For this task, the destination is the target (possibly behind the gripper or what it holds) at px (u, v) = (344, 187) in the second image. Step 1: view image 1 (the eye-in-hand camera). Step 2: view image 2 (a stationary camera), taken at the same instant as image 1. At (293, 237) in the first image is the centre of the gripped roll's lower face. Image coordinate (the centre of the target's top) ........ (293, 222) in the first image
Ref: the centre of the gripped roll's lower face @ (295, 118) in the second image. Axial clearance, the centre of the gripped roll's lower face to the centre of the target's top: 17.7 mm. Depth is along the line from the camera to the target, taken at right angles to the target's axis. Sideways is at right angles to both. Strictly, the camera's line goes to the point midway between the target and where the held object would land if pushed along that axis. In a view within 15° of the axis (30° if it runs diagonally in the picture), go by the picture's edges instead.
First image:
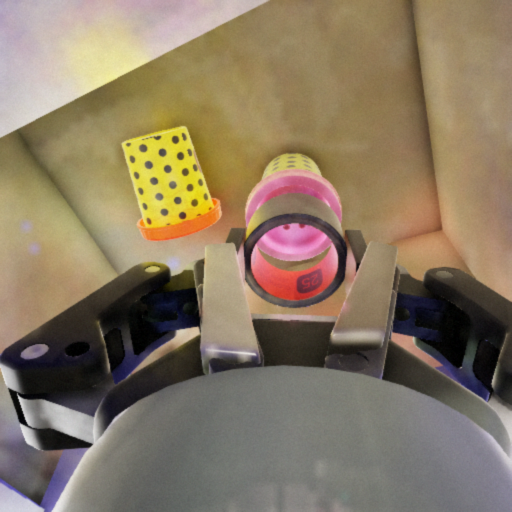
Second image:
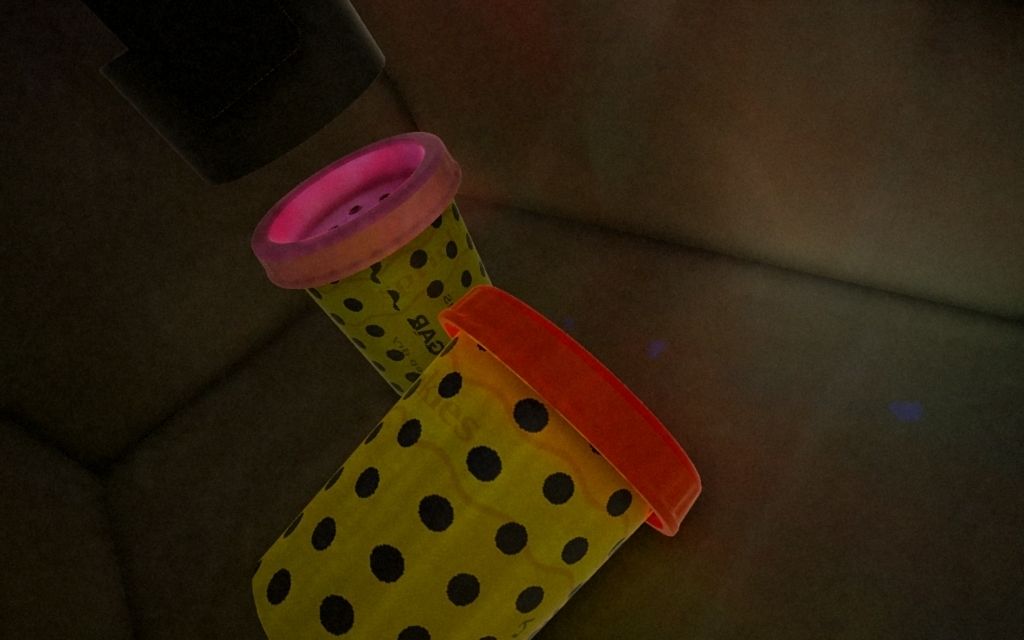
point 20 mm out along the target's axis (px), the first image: (294, 241)
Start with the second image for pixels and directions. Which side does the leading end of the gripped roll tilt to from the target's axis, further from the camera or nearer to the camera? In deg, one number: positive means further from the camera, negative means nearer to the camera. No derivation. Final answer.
1
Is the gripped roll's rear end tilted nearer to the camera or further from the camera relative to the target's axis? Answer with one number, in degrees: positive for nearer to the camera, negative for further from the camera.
1
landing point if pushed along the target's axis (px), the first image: (293, 220)
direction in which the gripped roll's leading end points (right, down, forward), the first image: [0.08, -0.46, 0.88]
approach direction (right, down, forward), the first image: [0.06, -0.54, 0.84]
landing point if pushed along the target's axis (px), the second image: (341, 189)
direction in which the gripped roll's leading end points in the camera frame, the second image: [0.45, 0.66, 0.60]
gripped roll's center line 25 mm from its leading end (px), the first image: (293, 262)
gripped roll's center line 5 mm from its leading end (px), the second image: (279, 97)
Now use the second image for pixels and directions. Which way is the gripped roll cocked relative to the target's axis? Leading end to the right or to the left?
right
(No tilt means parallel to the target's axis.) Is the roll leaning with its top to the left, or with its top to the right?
Top to the left
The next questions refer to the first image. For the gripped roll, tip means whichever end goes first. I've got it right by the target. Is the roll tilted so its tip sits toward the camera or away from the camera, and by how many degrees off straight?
Tip away from the camera, 5°
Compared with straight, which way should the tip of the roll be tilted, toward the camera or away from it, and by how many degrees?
Toward the camera, 5°
